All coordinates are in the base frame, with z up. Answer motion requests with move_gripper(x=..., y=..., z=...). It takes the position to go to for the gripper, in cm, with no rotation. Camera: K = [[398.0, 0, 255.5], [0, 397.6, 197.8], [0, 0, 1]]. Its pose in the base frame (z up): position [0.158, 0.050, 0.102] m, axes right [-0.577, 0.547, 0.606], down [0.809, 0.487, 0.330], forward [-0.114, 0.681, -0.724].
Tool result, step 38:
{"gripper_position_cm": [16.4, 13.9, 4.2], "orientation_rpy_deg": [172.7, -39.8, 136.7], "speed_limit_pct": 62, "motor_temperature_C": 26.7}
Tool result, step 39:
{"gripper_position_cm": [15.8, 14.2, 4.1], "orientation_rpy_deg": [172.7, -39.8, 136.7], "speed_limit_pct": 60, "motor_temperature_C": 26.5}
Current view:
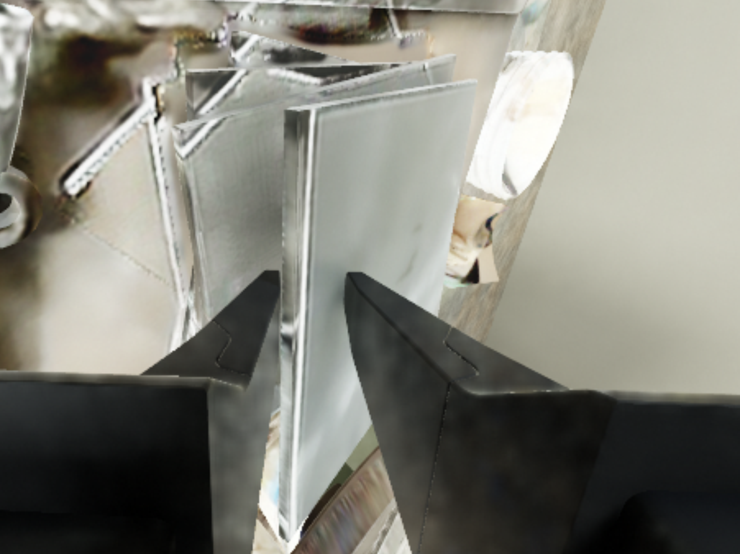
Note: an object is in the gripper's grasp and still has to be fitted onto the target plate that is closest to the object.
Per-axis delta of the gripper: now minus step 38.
[-0.6, 0.3, -0.1]
